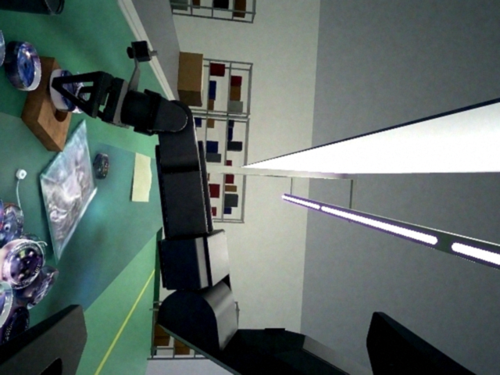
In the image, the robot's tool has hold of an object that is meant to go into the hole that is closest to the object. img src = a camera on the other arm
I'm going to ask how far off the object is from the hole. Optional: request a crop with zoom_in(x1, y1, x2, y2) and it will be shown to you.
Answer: zoom_in(0, 40, 110, 150)
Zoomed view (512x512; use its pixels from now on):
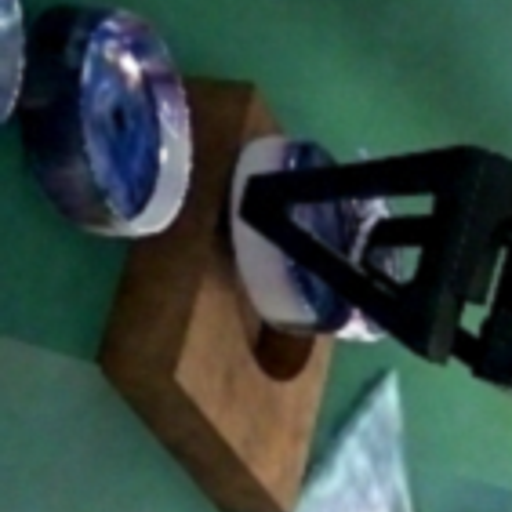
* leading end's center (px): (273, 236)
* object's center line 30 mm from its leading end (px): (367, 239)
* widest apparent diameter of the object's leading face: 192 px
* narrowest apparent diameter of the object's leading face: 77 px
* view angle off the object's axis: 68.2°
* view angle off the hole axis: 67.6°
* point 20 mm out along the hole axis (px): (340, 289)
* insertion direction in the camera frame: [-0.99, -0.05, -0.12]
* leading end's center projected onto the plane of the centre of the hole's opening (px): (256, 235)
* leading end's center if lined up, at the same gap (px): (296, 285)
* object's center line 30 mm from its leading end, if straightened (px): (367, 244)
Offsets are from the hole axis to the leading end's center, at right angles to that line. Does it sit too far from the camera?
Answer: No.
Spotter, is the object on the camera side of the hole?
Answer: Yes
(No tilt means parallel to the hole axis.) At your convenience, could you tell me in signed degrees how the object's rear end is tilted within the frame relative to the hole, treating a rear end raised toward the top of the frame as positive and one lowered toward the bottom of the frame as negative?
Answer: +3.3°
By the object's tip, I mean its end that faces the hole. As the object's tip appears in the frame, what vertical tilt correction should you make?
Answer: Tip tilted up
